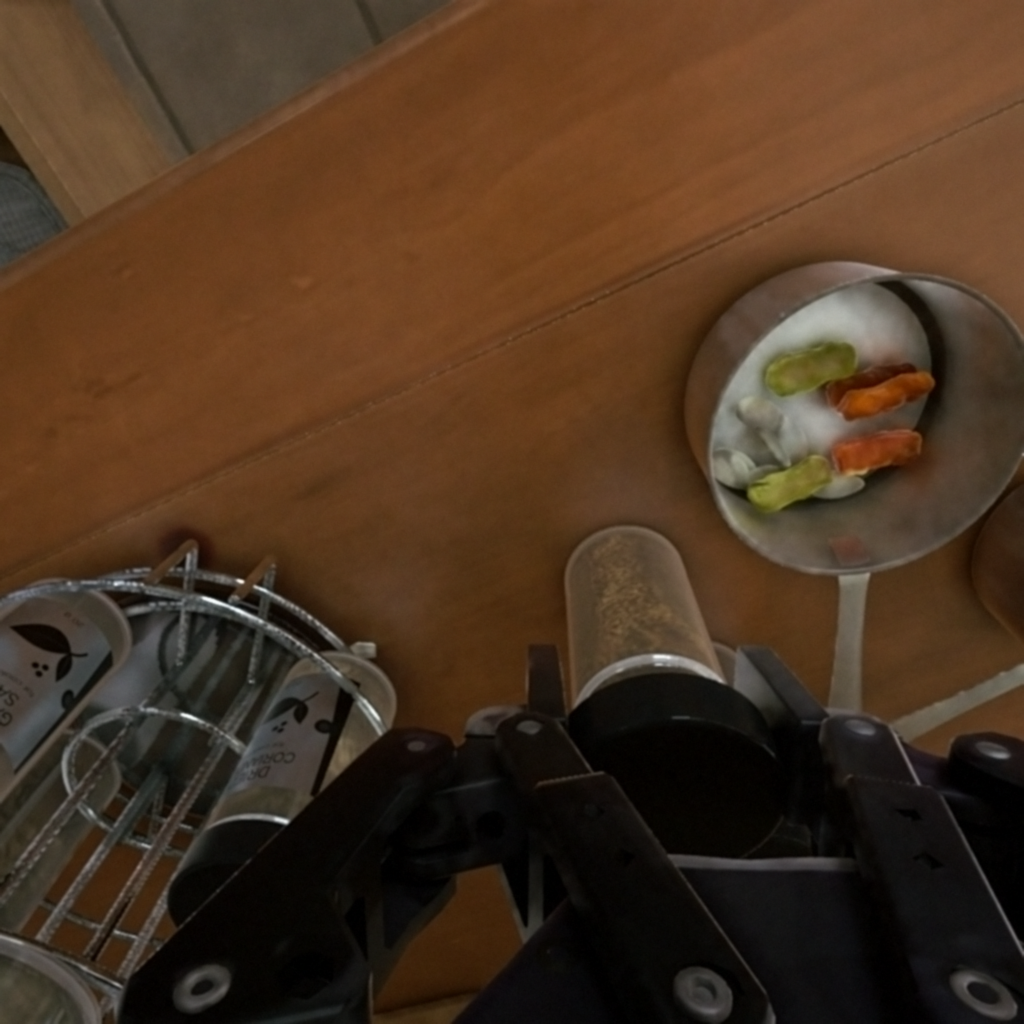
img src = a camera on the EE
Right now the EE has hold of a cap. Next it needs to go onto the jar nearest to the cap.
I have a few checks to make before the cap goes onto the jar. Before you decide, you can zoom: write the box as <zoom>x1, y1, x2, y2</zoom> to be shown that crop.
<zoom>360, 430, 930, 1000</zoom>
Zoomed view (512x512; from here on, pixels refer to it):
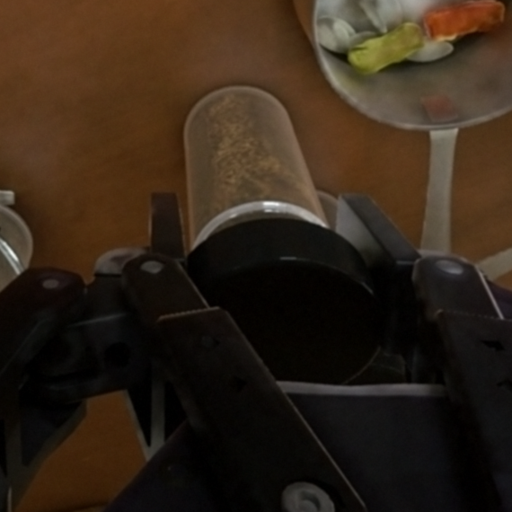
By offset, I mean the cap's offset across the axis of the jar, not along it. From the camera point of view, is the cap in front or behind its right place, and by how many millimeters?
In front, 23.2 mm
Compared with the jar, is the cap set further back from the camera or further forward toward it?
Further forward
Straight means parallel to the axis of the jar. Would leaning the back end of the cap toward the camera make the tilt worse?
No
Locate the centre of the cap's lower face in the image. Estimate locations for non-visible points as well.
[270, 291]
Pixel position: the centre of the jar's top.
[264, 265]
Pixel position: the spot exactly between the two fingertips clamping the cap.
[256, 225]
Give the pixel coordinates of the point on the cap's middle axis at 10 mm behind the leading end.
[277, 326]
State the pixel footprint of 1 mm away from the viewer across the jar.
2.6
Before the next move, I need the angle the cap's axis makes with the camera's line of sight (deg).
48°
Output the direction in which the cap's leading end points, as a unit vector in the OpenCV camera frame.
[0.04, -0.47, 0.88]
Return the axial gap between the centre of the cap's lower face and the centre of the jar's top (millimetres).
33.3 mm
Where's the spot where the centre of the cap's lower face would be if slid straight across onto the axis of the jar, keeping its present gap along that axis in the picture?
[283, 360]
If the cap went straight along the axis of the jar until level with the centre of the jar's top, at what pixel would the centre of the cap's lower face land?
[252, 202]
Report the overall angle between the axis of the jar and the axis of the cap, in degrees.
3°
